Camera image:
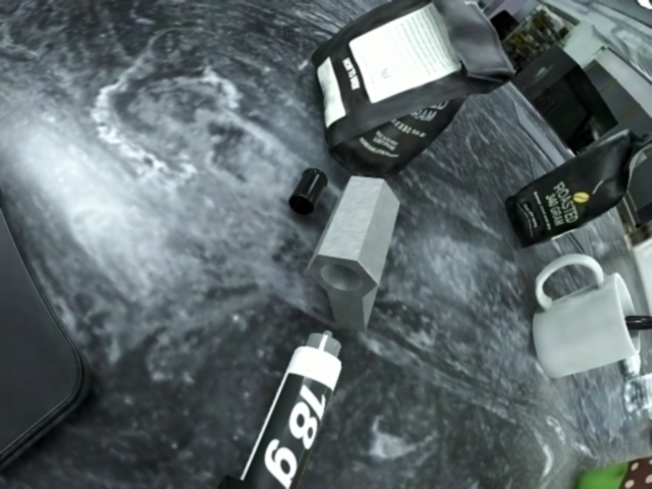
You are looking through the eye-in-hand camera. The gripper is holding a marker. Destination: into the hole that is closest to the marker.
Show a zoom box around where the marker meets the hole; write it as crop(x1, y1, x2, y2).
crop(150, 159, 480, 489)
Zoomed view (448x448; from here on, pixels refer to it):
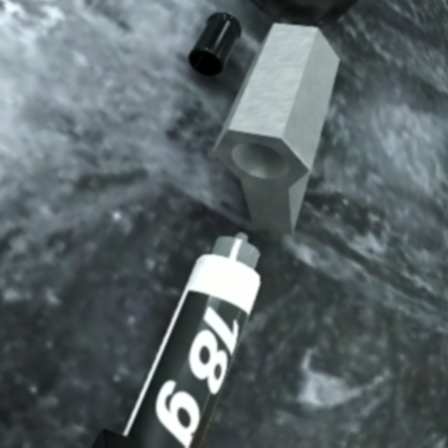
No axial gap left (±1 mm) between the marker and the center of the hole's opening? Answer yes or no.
No
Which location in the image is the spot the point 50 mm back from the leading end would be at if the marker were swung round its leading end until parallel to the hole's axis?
x=177, y=407
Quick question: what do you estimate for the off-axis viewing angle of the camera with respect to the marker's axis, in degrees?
67°
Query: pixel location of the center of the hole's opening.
x=259, y=161
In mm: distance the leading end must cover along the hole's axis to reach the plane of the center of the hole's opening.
26.5 mm
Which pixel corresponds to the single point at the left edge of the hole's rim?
x=231, y=151
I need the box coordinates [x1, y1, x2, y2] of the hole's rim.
[231, 142, 288, 178]
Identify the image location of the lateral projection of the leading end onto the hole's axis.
x=232, y=235
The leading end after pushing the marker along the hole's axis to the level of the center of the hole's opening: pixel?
x=270, y=157
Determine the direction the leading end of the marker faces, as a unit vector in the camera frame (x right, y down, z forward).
[0.32, -0.73, 0.60]
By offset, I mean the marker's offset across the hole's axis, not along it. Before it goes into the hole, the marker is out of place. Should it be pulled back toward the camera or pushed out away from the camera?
Pushed out
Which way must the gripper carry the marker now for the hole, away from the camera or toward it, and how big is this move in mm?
Away from the camera, 4.2 mm.
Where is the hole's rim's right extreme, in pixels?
x=287, y=171
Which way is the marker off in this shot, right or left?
It's off to the right.
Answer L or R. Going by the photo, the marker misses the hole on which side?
R
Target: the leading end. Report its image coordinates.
x=243, y=233
